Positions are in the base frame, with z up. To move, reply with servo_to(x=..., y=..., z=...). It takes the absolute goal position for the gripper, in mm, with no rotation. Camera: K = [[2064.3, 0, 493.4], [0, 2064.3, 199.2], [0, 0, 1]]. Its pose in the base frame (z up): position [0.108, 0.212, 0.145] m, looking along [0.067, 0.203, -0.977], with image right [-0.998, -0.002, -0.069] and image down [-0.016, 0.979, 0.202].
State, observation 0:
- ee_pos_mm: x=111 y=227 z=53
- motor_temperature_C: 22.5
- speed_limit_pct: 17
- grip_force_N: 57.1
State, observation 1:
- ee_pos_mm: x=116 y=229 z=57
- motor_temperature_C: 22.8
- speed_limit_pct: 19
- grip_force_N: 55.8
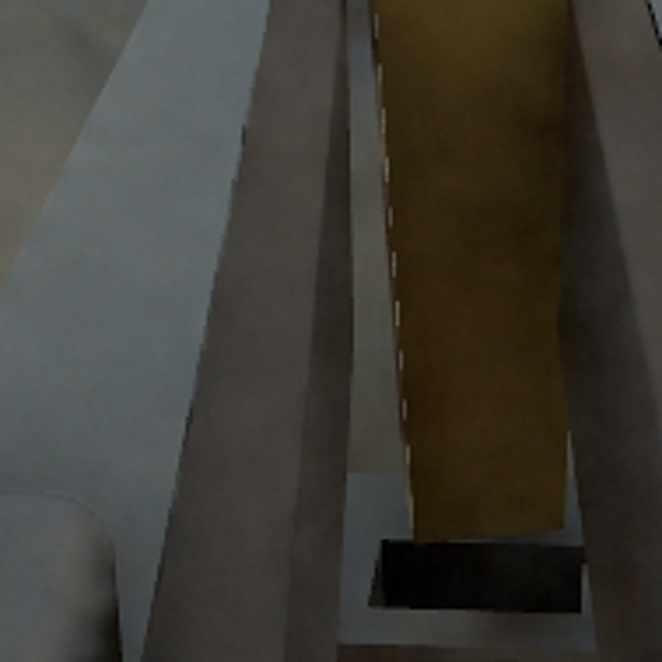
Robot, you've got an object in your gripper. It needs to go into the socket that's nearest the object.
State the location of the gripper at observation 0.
x=111 y=227 z=53
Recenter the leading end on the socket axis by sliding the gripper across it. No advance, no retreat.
servo_to(x=116, y=230, z=61)
